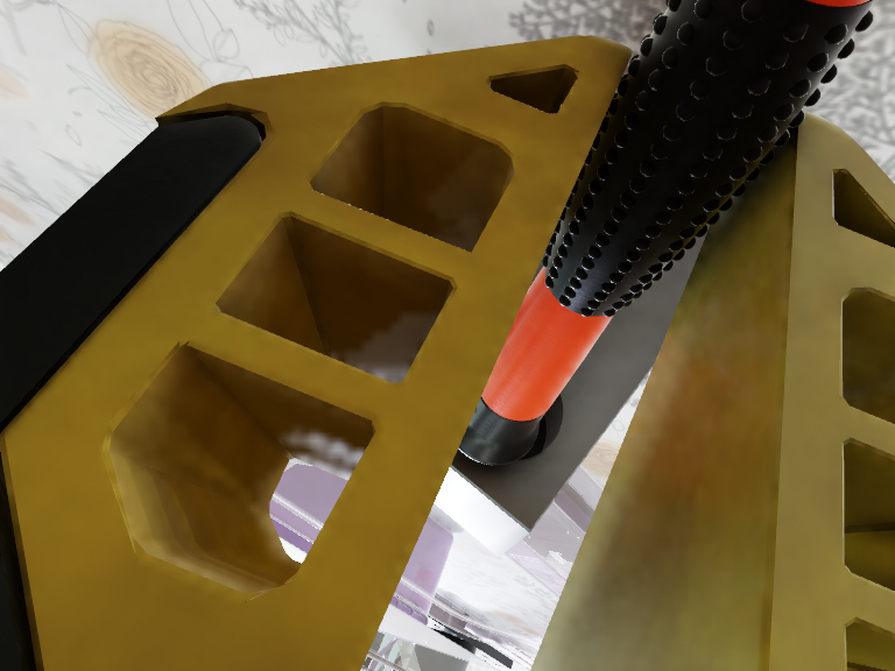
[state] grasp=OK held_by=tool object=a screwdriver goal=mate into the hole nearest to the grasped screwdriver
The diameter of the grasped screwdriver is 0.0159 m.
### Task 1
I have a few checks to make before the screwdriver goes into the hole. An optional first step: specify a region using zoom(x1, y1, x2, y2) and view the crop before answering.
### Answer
zoom(310, 240, 610, 540)
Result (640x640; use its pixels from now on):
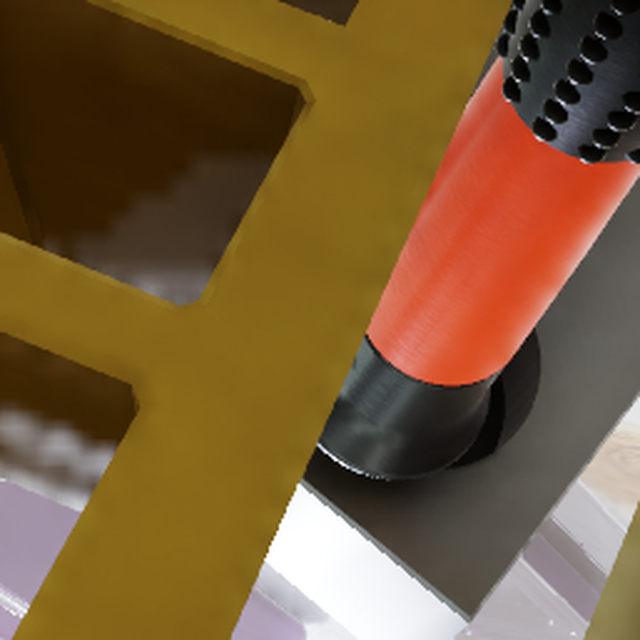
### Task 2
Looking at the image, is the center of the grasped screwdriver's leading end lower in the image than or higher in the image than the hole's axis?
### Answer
Lower
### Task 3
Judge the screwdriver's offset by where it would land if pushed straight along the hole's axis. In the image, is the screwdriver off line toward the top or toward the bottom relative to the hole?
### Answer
Toward the bottom
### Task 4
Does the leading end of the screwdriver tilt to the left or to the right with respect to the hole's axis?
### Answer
Left
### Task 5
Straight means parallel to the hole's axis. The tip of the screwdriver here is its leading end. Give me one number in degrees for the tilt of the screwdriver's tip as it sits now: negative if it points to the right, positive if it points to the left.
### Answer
+2°
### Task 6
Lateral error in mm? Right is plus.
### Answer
-3.4 mm
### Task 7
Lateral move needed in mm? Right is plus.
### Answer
3.4 mm
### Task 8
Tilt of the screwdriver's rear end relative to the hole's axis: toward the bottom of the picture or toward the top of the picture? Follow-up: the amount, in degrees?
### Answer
Up, 2°
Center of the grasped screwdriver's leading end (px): (385, 387)
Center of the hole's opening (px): (422, 352)
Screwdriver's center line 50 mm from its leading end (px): (603, 63)
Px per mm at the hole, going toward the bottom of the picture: 11.7
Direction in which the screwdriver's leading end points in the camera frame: [-0.18, 0.44, 0.88]
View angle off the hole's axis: 23°
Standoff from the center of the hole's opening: 1.4 mm
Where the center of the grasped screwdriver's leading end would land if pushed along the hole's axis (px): (382, 393)
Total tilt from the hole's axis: 3°
